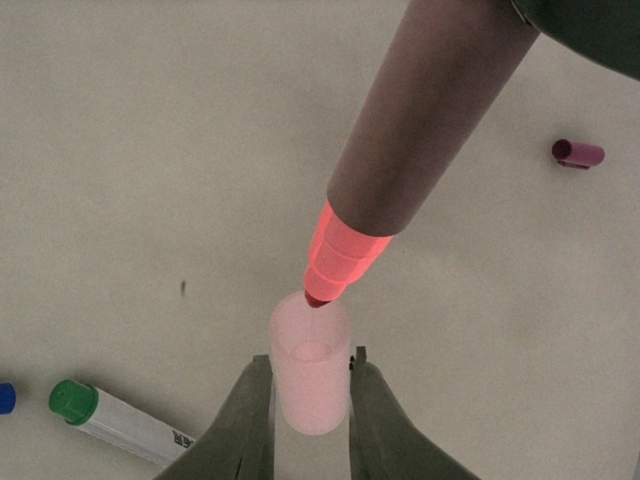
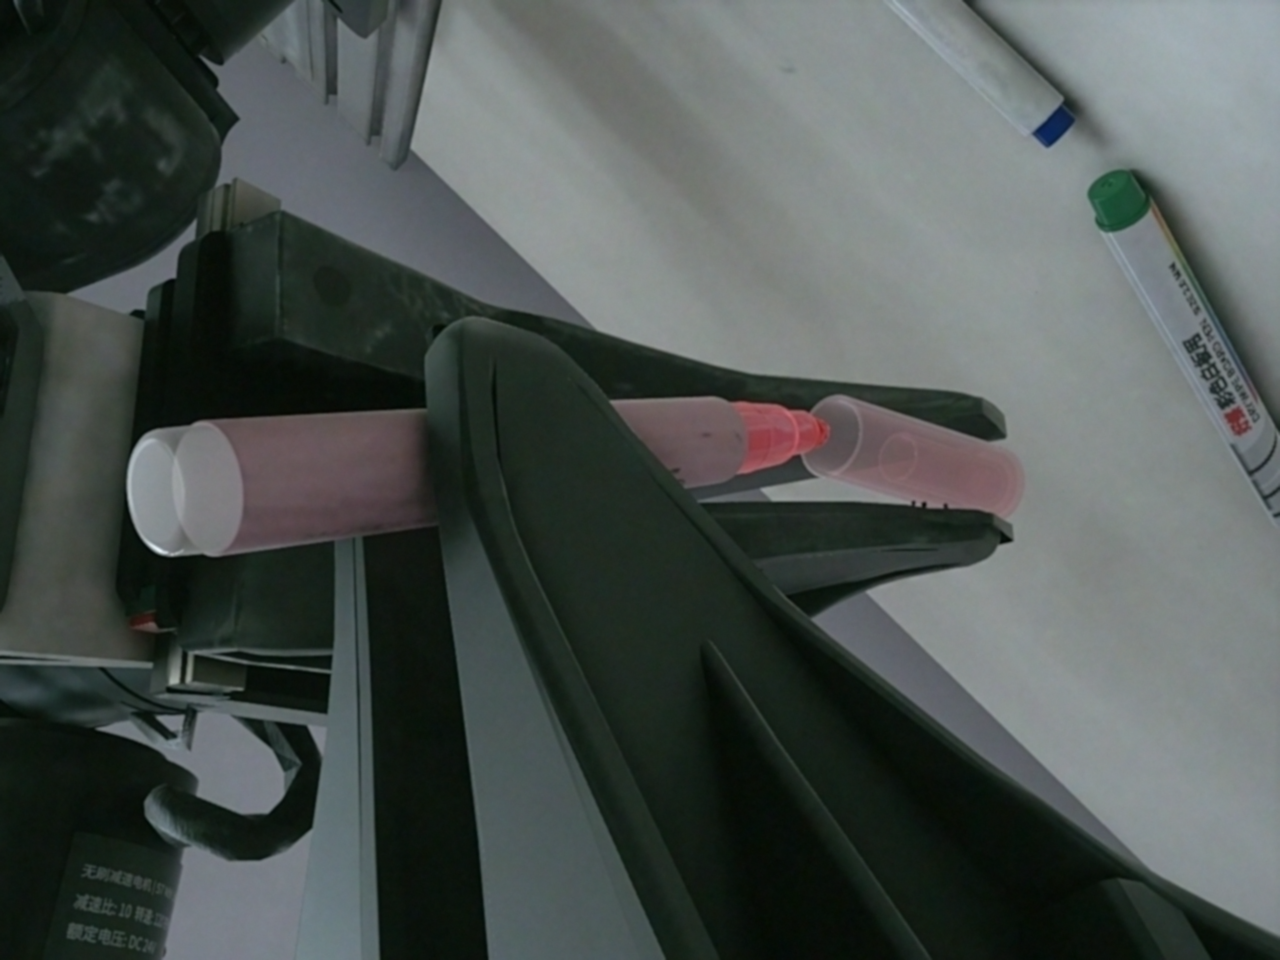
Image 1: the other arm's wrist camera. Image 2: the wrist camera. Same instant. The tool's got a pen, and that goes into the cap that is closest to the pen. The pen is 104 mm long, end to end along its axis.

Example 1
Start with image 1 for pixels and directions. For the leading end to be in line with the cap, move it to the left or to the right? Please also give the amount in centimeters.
Left, 0.08 cm
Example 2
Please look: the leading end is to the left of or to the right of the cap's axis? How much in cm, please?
Right, 0.08 cm
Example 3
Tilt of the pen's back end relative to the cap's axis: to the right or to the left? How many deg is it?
Right, 17°
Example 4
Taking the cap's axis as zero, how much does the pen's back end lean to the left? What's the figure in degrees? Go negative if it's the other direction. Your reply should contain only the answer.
-17
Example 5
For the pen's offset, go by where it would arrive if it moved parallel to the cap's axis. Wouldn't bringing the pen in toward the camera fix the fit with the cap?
Yes
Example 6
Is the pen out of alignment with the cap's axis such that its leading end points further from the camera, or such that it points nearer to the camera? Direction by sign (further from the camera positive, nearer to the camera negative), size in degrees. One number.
-5
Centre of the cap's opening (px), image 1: (309, 326)
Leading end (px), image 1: (313, 303)
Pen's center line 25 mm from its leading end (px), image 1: (368, 206)
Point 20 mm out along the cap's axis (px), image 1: (305, 267)
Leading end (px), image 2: (825, 431)
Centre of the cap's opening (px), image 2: (831, 436)
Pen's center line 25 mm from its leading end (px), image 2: (720, 441)
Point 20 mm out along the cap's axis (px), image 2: (735, 406)
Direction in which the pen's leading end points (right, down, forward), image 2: [0.65, -0.08, 0.75]
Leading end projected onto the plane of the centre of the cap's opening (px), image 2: (842, 437)
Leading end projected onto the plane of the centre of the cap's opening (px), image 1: (313, 313)
